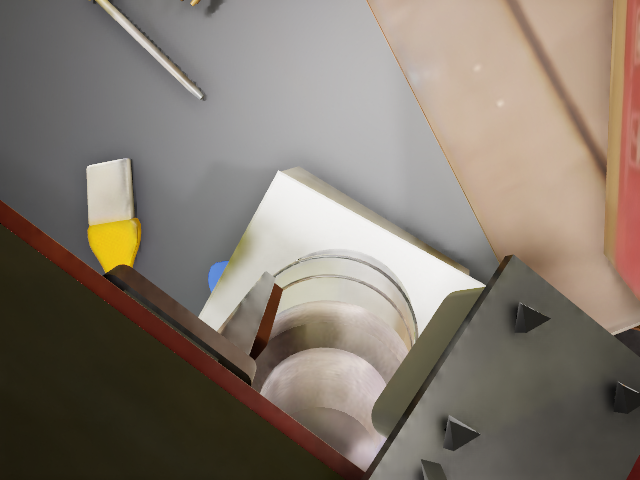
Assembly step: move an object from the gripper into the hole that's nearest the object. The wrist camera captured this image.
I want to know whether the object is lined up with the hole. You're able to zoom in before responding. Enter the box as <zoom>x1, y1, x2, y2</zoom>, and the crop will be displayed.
<zoom>190, 160, 510, 480</zoom>
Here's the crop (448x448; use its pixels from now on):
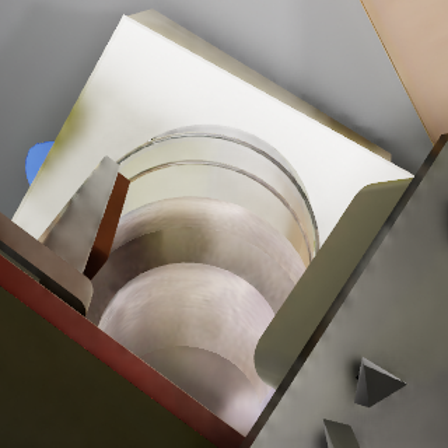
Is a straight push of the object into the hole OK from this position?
No. Tilt the object's back end 6.2° right and 7.8° up in the image, pivoting on its leading end. Shift the object 3.8 mm right and 2.2 mm down in the image. Then slide it straight in.
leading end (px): (197, 248)
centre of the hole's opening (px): (205, 234)
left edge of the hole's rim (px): (94, 235)
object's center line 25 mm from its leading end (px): (193, 296)
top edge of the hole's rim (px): (205, 124)
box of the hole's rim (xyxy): [95, 124, 314, 341]
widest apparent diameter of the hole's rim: 221 px
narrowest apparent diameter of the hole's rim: 215 px
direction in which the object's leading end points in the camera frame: [0.05, -0.22, 0.97]
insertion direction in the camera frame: [-0.06, -0.09, 0.99]
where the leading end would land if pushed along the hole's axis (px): (189, 225)
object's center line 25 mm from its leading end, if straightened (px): (207, 279)
